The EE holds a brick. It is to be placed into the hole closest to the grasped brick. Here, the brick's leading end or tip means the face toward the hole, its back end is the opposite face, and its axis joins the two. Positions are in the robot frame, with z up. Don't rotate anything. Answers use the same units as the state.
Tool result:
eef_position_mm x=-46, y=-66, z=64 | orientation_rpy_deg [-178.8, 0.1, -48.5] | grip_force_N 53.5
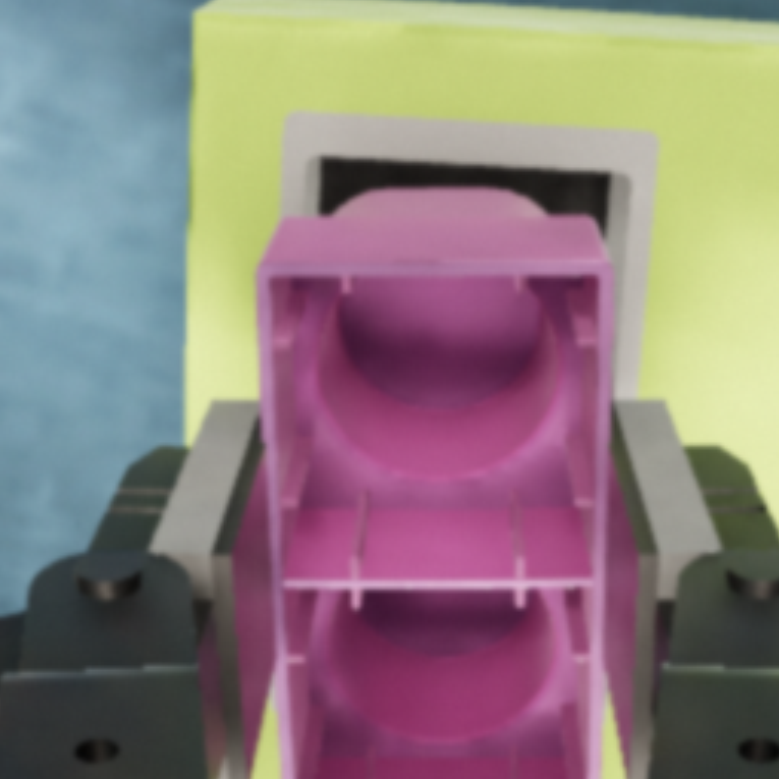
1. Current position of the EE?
x=-46, y=-66, z=64
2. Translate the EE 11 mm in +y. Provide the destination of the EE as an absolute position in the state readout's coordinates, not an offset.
x=-46, y=-55, z=64
